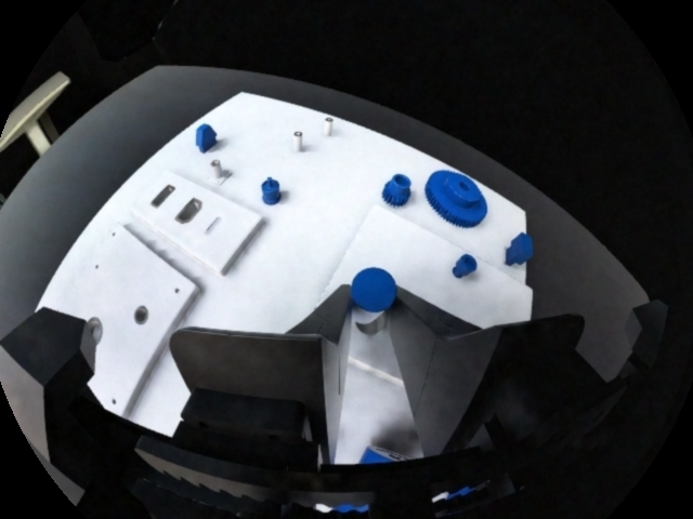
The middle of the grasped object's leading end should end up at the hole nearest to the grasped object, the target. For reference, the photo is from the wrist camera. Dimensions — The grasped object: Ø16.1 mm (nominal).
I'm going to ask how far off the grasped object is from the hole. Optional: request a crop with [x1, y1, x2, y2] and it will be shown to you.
[280, 200, 420, 340]
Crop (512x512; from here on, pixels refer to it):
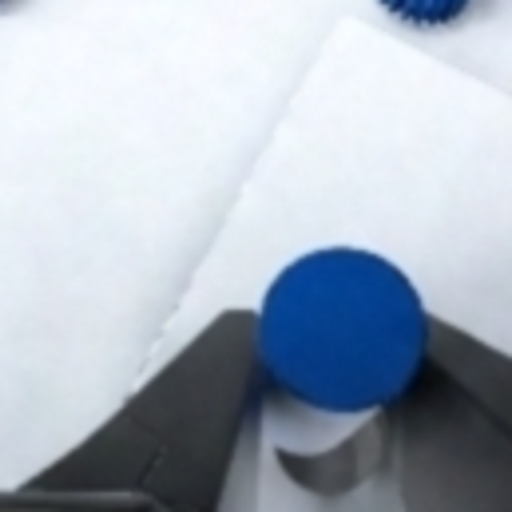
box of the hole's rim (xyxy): [275, 389, 380, 493]
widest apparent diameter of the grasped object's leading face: 110 px
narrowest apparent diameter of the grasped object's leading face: 108 px
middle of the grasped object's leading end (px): (305, 400)
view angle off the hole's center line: 19°
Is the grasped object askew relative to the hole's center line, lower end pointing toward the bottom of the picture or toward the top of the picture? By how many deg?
9° up
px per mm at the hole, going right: 6.3
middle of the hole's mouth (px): (328, 441)
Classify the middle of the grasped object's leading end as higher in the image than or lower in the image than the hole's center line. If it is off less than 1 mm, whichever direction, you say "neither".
higher
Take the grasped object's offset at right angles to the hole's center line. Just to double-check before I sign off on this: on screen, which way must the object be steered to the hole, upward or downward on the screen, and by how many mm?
Downward, 4 mm
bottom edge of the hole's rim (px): (330, 494)
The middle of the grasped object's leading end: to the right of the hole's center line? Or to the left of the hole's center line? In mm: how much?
6 mm left
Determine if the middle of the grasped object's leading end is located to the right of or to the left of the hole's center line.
left
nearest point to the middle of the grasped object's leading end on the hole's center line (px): (344, 424)
